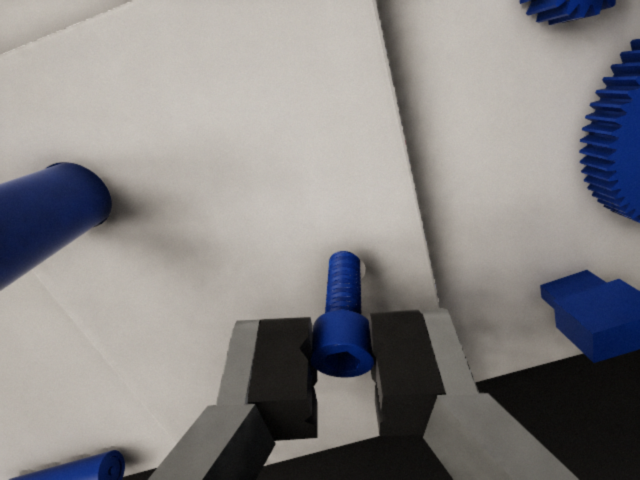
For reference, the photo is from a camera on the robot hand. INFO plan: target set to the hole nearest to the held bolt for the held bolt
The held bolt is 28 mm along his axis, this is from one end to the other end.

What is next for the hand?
Tilt the held bolt's rear end 11° right and 13° toward the camera, pivoting on its leading end. Move the held bolt 0.7 mm right and 7.2 mm away from the camera. Then guide it straight in.
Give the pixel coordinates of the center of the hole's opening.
x=349, y=270
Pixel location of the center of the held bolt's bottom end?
x=344, y=261
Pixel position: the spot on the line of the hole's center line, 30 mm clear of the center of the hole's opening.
x=368, y=344
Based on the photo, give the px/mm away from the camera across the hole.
3.0
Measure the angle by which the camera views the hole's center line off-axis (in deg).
31°
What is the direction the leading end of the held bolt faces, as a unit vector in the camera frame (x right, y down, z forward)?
[0.07, -0.65, 0.76]
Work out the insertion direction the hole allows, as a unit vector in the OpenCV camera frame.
[-0.05, -0.43, 0.90]
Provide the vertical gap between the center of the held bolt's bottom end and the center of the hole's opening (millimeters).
6.8 mm
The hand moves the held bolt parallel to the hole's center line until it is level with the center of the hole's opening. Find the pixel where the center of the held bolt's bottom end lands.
x=341, y=249
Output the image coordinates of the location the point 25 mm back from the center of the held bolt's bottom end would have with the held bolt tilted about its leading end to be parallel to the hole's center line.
x=360, y=324
